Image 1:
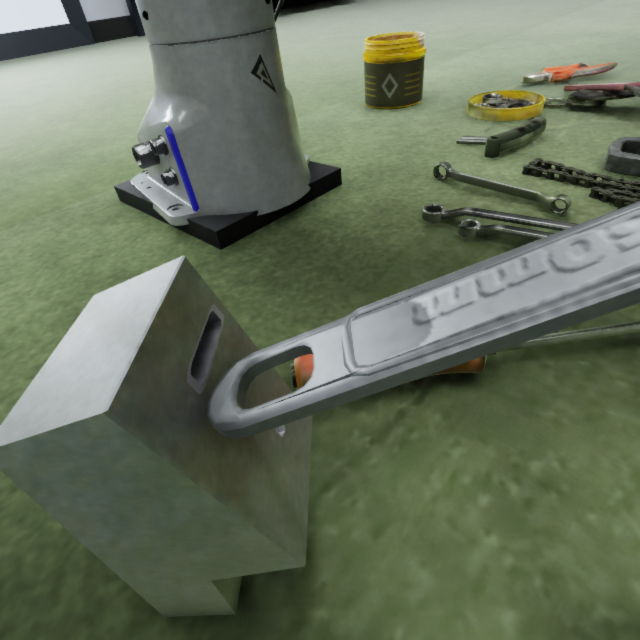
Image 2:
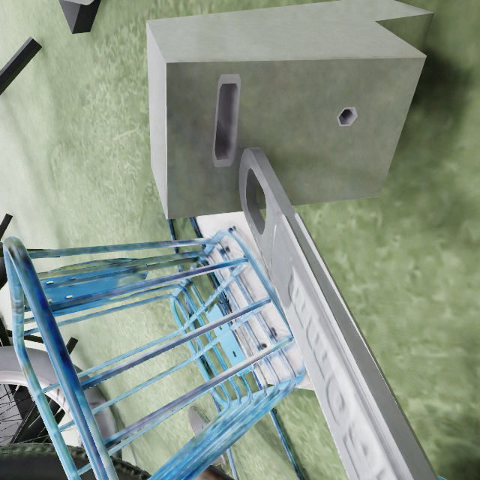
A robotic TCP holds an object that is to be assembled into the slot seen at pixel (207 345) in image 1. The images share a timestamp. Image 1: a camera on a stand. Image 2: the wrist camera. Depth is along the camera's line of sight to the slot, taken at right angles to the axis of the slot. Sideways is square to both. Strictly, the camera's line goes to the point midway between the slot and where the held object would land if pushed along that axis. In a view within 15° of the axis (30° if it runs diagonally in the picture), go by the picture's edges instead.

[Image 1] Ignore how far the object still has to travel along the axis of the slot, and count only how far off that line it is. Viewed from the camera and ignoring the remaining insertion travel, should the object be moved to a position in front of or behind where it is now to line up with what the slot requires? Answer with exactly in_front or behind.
behind
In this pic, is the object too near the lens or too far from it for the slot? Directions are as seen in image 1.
Too near
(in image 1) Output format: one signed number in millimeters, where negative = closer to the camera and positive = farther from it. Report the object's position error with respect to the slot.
-7.4
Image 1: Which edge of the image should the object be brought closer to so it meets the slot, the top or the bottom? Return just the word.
top
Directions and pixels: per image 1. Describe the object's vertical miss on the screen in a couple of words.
Too far down
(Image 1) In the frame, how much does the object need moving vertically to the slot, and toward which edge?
15.8 mm, toward the top edge
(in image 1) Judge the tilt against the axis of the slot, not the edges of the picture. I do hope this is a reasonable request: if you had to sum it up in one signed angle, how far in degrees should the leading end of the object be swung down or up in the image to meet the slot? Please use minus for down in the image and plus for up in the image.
+3°
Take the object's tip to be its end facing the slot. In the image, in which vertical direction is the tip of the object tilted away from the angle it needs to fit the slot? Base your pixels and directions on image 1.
Down
